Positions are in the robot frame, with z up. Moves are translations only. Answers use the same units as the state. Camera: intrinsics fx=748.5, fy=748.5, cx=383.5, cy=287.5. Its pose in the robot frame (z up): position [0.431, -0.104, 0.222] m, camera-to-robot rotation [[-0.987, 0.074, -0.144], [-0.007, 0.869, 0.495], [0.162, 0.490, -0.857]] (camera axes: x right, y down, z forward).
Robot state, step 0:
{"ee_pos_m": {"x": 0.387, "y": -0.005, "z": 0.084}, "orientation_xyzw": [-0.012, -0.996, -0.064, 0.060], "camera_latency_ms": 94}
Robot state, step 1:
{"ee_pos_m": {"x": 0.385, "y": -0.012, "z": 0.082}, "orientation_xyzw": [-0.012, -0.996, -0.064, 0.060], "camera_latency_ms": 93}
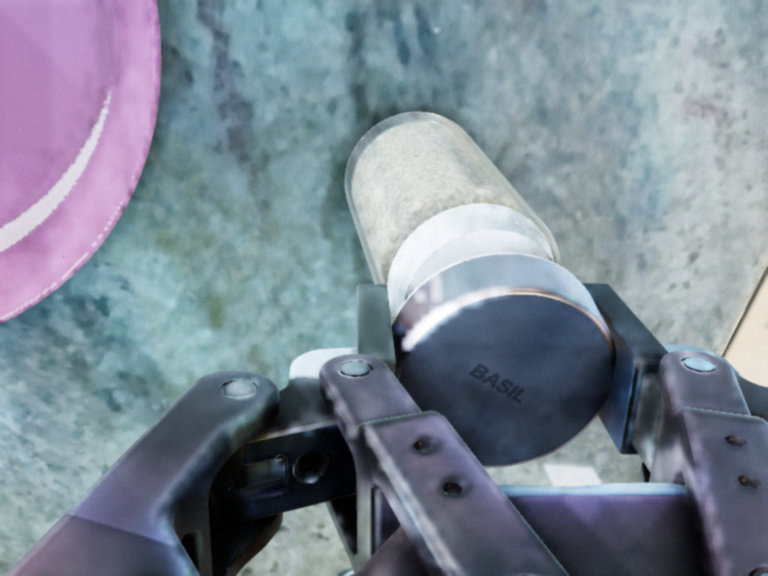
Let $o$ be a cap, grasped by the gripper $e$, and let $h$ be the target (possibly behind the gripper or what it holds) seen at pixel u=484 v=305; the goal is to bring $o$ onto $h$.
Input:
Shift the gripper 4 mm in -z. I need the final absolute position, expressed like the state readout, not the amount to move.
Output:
{"x": 0.385, "y": -0.012, "z": 0.078}
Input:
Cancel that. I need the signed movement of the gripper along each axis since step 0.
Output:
{"x": -0.002, "y": -0.007, "z": -0.002}
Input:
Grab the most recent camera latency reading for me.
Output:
93 ms
